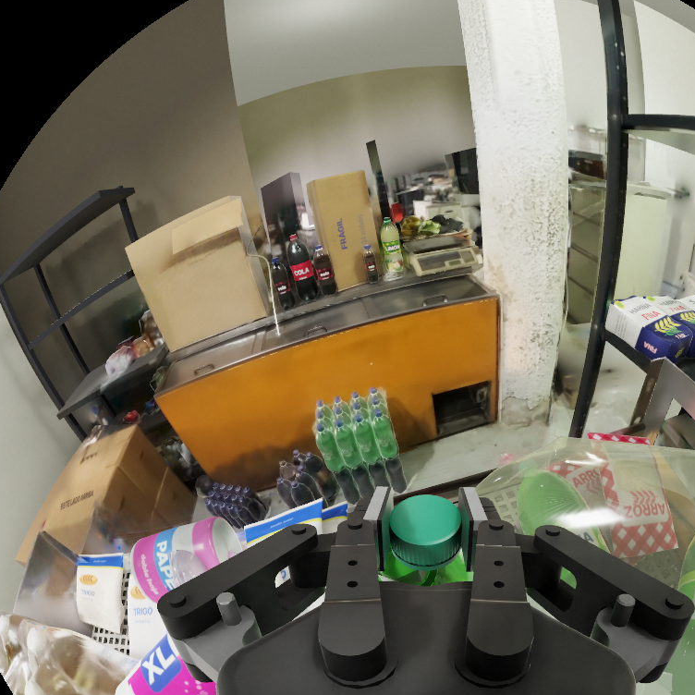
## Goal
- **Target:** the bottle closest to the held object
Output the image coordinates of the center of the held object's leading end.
(426, 542)
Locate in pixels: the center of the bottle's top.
(398, 555)
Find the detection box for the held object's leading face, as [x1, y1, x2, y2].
[390, 518, 461, 570]
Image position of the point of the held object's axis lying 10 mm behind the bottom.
(425, 527)
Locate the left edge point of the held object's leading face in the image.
(391, 550)
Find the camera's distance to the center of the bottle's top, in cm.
16.0 cm
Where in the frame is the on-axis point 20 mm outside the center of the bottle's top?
(389, 533)
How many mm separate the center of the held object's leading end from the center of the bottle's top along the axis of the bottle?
6 mm
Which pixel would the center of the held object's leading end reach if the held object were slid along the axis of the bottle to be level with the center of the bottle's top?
(427, 548)
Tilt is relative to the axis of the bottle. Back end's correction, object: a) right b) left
b
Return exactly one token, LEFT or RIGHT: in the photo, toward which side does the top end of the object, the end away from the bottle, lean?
RIGHT
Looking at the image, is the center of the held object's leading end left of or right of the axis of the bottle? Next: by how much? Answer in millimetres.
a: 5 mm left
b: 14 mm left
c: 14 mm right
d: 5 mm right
c
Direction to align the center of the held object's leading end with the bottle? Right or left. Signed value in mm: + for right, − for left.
-14
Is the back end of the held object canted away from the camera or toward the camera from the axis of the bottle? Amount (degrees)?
away, 10 degrees
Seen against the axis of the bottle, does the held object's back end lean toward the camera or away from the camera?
away
